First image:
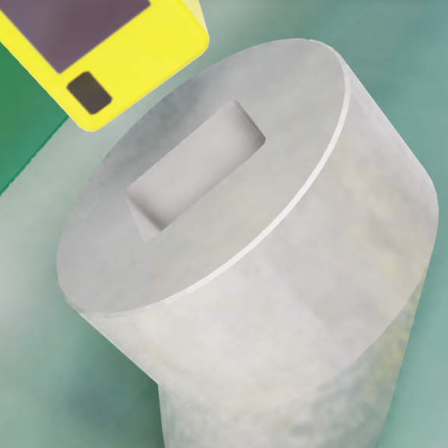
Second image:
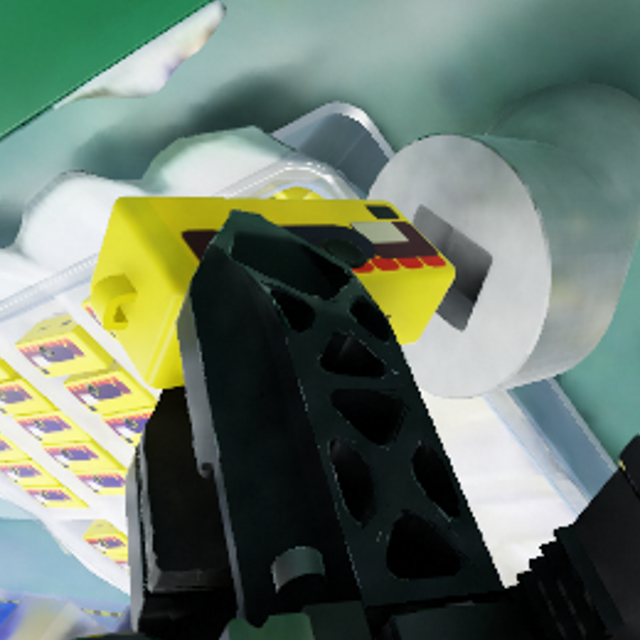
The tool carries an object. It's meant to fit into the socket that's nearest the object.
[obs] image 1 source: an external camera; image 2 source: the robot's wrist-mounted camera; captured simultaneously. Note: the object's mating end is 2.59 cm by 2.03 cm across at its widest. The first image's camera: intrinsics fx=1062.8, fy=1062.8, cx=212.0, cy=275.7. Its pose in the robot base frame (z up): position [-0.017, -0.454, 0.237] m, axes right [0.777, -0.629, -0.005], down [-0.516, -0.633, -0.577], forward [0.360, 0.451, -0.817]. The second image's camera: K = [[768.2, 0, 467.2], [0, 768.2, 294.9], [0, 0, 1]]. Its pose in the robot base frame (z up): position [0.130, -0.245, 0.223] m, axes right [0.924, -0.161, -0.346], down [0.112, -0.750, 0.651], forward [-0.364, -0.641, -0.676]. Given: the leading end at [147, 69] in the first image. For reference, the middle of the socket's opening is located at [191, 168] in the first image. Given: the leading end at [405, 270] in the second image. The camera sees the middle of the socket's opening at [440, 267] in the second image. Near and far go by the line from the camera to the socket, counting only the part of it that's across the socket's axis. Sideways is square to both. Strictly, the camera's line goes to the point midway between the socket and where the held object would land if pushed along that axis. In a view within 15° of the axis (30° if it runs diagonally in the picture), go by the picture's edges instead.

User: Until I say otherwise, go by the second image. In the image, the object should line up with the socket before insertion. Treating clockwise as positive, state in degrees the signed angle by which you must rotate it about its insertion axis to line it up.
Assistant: -9°
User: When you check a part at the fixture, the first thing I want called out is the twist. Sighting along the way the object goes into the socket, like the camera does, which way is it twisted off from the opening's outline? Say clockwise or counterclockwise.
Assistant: clockwise
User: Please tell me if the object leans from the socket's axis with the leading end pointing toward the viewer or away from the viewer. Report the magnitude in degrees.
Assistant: 1° away
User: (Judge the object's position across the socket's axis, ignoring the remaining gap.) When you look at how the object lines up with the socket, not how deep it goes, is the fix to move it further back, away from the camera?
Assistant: Yes
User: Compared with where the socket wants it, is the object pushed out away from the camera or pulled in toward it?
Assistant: Pulled in
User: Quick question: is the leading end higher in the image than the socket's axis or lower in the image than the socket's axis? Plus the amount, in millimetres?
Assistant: 0.1 mm higher
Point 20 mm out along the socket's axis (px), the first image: [117, 87]
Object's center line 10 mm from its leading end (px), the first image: [110, 24]
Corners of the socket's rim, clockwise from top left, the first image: [122, 191], [234, 96], [268, 141], [144, 245]
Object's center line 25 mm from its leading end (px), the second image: [312, 278]
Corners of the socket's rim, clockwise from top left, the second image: [419, 202], [494, 256], [462, 335], [392, 277]
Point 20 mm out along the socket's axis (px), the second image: [377, 273]
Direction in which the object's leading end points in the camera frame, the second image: [0.65, -0.08, 0.76]
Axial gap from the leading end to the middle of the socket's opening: 17.6 mm
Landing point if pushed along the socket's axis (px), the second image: [460, 266]
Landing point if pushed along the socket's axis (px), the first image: [210, 140]
